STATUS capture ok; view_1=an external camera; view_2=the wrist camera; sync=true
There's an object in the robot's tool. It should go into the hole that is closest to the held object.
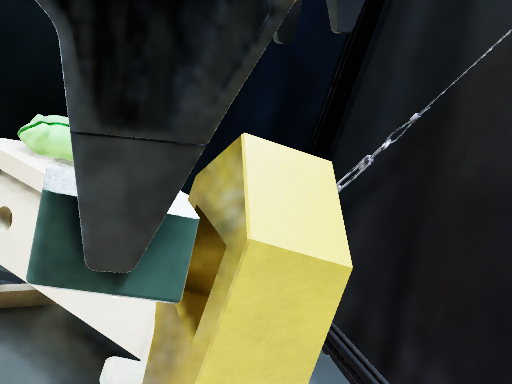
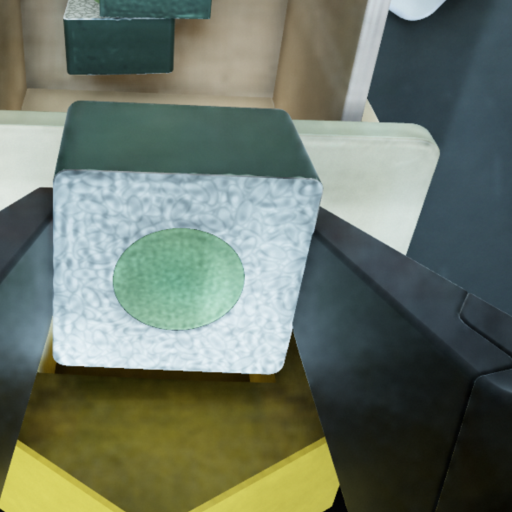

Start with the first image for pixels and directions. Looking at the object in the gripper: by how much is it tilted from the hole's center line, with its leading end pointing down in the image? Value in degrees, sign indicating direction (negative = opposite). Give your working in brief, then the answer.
Leading end at (182,242)
30 mm back along its center line: (65,224)
If it were straight, that would be at (69,212)
The difference has a component of 12.6 px down in the image
At about 4.03 px/mm, that's 12.6 / 4.03 = 3.1 mm
Its rear end leans asin(3.1 / 30) = 6° that way, so its leading end points up in the image
=> -6
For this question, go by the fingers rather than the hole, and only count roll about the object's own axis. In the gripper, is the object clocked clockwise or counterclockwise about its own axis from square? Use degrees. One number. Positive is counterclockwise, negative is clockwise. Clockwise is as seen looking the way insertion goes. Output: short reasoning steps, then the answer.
Across its leading end, its midline runs from (173,282) to (190,203)
Square in the fingers, that would run from (173,282) to (191,203)
So it's rolled about 1° counterclockwise
=> 1
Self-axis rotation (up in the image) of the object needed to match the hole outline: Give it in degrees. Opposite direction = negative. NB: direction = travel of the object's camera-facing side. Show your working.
Across its leading end, its midline runs from (173,282) to (190,203)
Matched to the hole, that would run from (173,281) to (191,203)
So it's rolled about 2° up in the image
=> -2
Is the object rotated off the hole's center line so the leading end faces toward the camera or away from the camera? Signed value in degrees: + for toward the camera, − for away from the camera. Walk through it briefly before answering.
If it were straight, the object would be seen about 76° from end-on
It's seen about 79° from end-on
Its rear end leans 79 - 76 = 3° away from the camera, so its leading end points toward the camera
=> 3
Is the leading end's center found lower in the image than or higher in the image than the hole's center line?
higher
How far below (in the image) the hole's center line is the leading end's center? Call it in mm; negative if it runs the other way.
-5.6
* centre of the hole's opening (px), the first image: (194,268)
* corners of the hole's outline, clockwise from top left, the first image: (196,202), (227,245), (191,346), (167,286)
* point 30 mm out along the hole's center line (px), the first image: (82,238)
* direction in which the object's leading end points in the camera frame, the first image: [0.95, 0.18, 0.27]
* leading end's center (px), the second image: (165,322)
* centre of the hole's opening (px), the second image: (155,317)
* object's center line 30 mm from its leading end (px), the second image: (178,175)
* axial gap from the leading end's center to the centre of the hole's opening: 4.9 mm
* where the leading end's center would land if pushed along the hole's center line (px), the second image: (163,341)
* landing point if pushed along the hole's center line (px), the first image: (199,247)
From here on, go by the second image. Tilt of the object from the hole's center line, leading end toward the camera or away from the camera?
toward
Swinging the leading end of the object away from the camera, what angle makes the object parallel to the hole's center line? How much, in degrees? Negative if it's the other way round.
7
